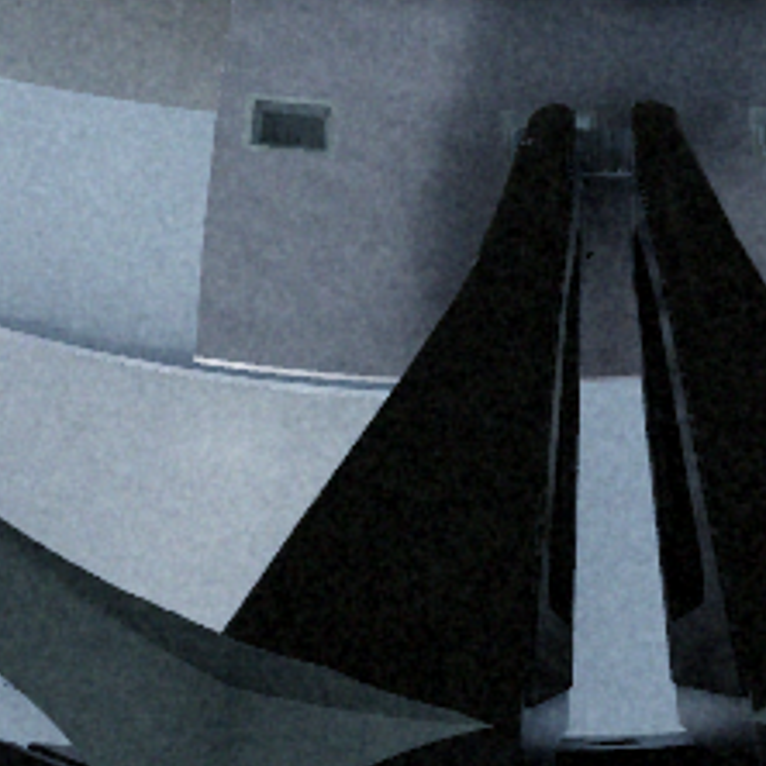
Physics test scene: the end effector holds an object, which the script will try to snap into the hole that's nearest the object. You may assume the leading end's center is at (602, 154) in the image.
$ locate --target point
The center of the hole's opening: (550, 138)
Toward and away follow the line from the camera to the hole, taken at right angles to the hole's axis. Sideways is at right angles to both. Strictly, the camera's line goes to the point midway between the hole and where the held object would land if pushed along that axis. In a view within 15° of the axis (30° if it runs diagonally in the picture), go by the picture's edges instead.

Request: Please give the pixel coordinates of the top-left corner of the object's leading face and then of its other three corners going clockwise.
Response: (563, 131), (641, 132), (641, 176), (562, 175)
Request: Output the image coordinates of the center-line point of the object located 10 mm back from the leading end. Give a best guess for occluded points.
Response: (603, 153)
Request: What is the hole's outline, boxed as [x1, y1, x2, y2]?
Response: [511, 115, 590, 162]
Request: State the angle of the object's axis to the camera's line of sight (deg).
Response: 1
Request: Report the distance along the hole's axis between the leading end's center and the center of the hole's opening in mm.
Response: 15.2 mm
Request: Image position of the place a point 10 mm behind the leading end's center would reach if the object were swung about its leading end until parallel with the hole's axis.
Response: (617, 135)
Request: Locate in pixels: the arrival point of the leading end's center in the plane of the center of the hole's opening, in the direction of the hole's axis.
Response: (583, 176)
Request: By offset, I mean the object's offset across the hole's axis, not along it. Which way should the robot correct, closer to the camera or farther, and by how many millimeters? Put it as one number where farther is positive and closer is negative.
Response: +2.3 mm
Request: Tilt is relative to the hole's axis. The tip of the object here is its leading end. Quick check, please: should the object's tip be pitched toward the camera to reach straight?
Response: Yes
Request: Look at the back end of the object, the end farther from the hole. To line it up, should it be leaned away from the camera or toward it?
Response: Away
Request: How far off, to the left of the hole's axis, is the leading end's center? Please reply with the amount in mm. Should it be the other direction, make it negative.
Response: -7.2
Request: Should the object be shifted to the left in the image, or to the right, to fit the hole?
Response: It should be shifted to the left.
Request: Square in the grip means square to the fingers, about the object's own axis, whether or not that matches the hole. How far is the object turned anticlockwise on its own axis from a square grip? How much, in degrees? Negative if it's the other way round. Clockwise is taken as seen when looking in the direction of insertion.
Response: -2
